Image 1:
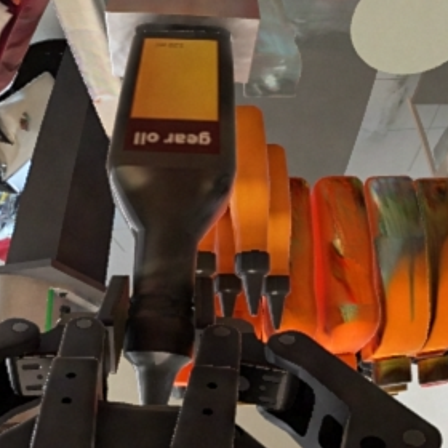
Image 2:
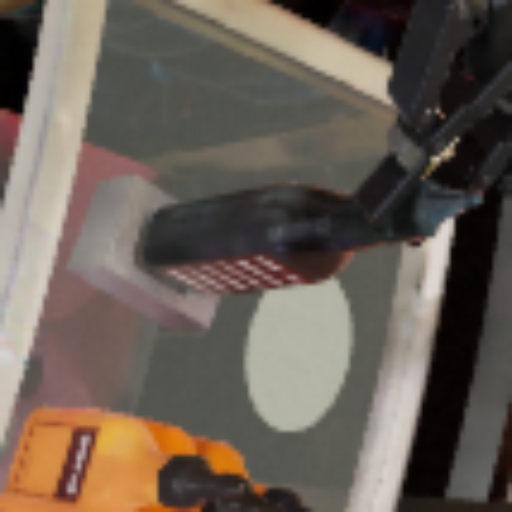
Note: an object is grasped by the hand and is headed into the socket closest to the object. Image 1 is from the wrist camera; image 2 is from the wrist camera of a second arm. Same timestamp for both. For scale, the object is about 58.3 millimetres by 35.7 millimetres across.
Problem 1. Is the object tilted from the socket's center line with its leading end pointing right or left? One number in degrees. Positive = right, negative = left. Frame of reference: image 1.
0
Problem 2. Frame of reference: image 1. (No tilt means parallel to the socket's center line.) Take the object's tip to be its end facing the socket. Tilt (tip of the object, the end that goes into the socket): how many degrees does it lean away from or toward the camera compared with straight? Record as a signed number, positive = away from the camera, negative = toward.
2°
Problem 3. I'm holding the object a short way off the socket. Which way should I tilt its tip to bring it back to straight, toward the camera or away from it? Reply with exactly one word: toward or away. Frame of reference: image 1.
toward
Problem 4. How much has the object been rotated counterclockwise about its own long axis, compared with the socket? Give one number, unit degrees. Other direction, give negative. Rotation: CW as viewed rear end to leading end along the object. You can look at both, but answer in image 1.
+2
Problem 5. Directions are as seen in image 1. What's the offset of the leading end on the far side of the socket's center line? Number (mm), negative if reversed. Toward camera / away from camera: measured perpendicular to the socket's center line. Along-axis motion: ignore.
-0.2
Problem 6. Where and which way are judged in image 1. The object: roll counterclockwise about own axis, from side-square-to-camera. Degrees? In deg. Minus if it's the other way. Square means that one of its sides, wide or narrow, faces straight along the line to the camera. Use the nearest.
+4
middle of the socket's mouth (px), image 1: (181, 48)
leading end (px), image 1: (181, 51)
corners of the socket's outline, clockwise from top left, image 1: (130, 22), (234, 27), (227, 73), (134, 68)
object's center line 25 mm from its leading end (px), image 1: (179, 80)
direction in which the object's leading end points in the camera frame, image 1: [0.06, -0.82, 0.57]
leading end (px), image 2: (180, 252)
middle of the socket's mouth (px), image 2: (175, 252)
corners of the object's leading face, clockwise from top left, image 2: (154, 203), (220, 242), (204, 299), (136, 262)
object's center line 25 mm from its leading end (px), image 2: (211, 247)
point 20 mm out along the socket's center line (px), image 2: (200, 250)
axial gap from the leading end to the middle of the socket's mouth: 3.5 mm
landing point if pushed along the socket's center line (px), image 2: (175, 252)
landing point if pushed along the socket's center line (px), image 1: (182, 48)
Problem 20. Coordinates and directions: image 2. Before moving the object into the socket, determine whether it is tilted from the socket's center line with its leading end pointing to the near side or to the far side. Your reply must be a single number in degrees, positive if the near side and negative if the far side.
+1
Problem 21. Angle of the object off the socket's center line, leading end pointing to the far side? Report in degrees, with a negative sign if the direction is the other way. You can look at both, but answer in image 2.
-1
